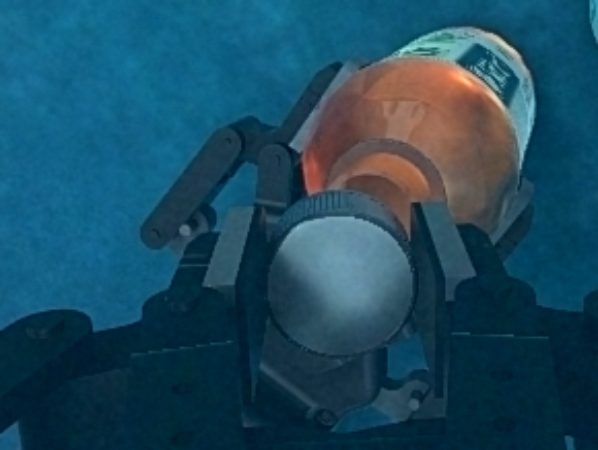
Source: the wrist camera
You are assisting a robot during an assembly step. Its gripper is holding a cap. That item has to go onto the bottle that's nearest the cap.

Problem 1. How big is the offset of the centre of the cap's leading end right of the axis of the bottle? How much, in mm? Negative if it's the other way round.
0
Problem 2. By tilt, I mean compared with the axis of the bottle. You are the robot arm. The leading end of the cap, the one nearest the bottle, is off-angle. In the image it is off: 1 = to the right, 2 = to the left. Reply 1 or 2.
2
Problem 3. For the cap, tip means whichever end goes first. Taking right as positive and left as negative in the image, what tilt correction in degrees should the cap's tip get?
15°
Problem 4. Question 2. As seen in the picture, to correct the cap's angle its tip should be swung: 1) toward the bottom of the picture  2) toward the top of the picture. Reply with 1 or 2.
2
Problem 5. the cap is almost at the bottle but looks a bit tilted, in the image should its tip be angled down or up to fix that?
its tip should be angled up.
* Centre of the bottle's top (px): (370, 218)
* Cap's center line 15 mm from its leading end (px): (340, 283)
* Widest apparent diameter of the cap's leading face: 145 px
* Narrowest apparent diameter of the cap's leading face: 138 px
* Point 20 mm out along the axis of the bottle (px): (349, 245)
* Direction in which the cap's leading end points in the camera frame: [-0.06, -0.19, 0.98]
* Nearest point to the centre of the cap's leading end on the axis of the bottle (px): (338, 259)
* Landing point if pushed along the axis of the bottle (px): (370, 218)
